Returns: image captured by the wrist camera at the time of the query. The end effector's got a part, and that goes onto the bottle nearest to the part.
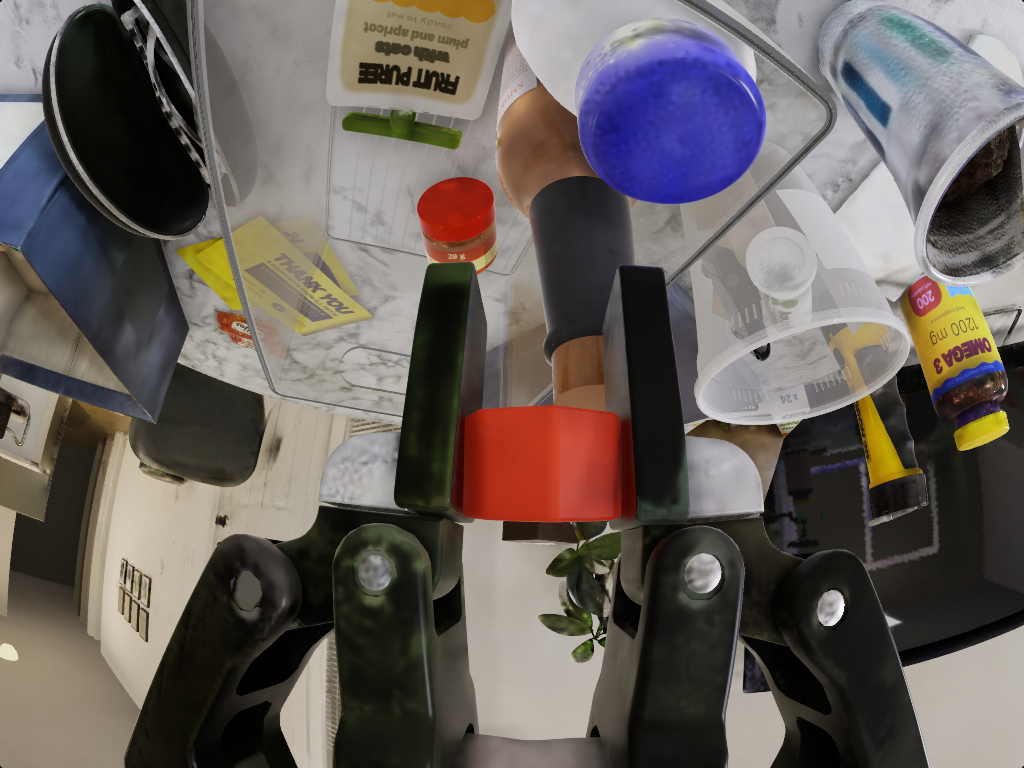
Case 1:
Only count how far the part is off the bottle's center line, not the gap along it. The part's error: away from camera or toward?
Toward the camera.
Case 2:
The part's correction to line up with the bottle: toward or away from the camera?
Away
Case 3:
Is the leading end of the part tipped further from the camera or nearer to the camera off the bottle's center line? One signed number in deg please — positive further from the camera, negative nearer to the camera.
-10
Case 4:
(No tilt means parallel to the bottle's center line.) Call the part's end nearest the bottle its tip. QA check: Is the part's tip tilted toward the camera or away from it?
The tip is tilted 10° toward the camera.
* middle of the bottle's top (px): (598, 403)
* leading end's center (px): (542, 423)
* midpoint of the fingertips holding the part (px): (544, 296)
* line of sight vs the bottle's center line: 68°
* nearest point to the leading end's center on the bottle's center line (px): (601, 470)
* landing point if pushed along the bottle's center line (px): (542, 334)
